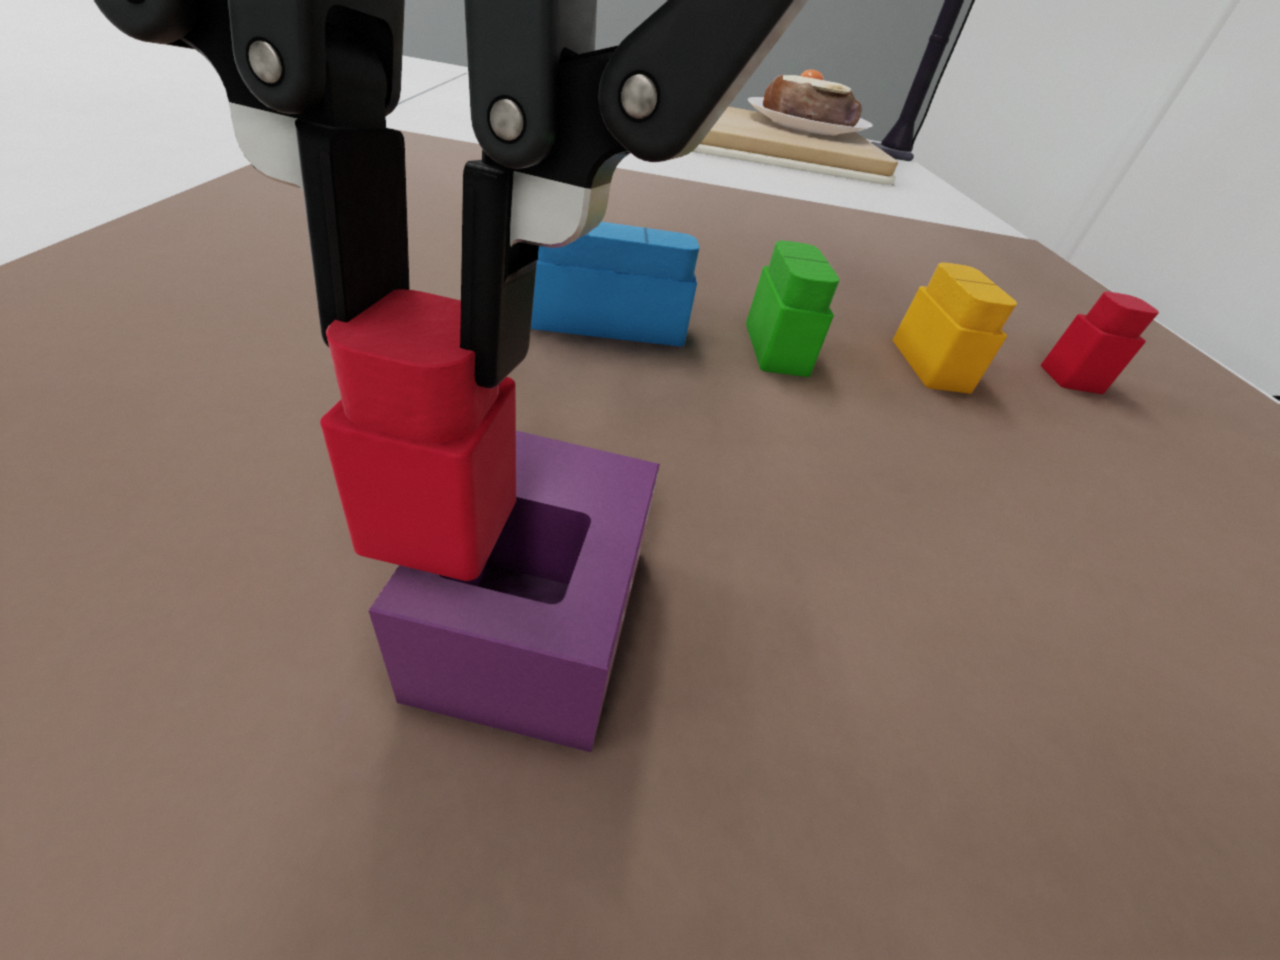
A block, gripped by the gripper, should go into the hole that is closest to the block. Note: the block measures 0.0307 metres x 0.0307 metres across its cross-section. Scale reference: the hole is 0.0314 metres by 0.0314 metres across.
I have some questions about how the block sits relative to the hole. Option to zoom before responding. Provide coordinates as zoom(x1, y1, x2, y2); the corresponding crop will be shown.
zoom(220, 270, 730, 780)
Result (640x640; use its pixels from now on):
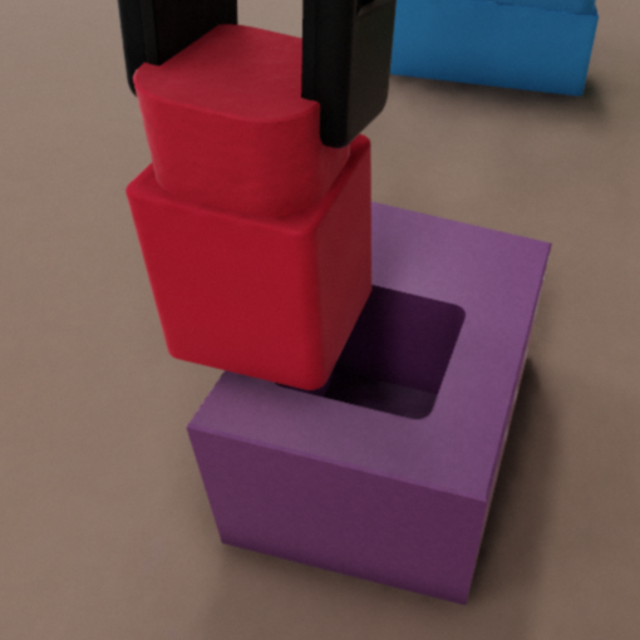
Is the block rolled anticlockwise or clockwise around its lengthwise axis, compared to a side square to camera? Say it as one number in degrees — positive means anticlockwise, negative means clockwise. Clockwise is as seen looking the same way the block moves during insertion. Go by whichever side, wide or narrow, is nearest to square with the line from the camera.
-29
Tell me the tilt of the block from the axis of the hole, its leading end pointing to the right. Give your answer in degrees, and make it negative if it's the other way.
-1
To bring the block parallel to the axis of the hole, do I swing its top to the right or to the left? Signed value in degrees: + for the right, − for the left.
-1
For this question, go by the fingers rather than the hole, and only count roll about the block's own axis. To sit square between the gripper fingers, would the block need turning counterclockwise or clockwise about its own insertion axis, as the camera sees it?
Clockwise
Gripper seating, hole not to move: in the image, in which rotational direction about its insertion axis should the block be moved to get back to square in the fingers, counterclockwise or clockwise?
Clockwise
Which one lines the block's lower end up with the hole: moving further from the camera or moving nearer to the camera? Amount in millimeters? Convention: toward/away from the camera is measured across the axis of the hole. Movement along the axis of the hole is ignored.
7.5 mm nearer
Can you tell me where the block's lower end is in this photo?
(277, 317)
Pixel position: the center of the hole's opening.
(375, 342)
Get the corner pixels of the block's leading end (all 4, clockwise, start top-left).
(240, 252), (375, 284), (321, 395), (161, 356)
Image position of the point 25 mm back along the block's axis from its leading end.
(265, 222)
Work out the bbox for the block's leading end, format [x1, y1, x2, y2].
[161, 252, 375, 395]
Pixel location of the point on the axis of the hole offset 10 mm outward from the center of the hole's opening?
(375, 308)
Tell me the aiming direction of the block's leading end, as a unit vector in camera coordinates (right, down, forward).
[-0.16, 0.73, 0.66]
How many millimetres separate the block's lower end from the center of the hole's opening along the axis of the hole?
1.7 mm
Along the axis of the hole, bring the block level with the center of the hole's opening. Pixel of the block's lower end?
(277, 323)
